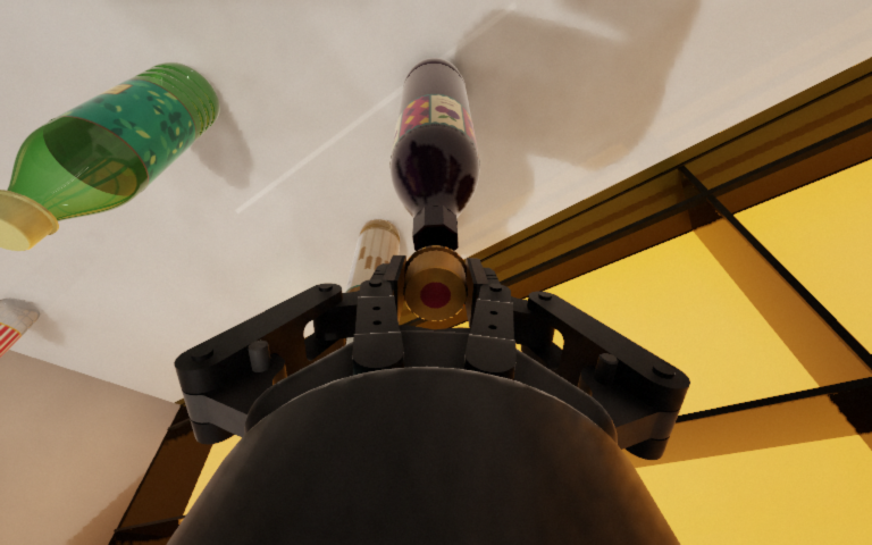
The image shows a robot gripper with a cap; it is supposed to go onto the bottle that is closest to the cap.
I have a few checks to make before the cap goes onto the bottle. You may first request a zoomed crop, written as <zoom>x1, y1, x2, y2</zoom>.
<zoom>370, 200, 520, 350</zoom>
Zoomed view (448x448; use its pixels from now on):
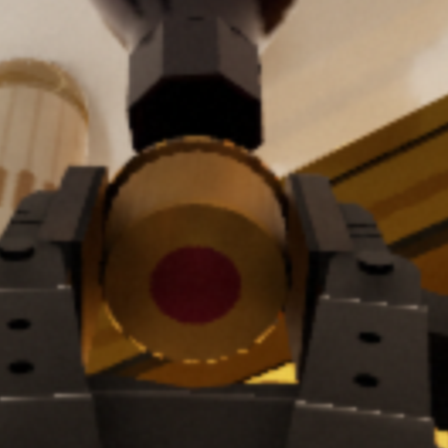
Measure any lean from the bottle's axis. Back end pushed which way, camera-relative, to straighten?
Away from the camera.
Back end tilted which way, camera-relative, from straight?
Toward the camera.
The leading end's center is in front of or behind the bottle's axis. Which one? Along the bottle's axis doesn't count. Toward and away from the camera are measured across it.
behind
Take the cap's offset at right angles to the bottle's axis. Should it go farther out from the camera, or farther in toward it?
Farther in toward the camera, 4 mm.
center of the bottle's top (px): [196, 127]
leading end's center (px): [195, 226]
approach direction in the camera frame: [0.00, -0.72, 0.69]
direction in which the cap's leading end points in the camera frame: [0.00, -0.45, 0.89]
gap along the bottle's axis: 21 mm
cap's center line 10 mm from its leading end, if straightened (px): [195, 270]
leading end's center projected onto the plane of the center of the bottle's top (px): [195, 143]
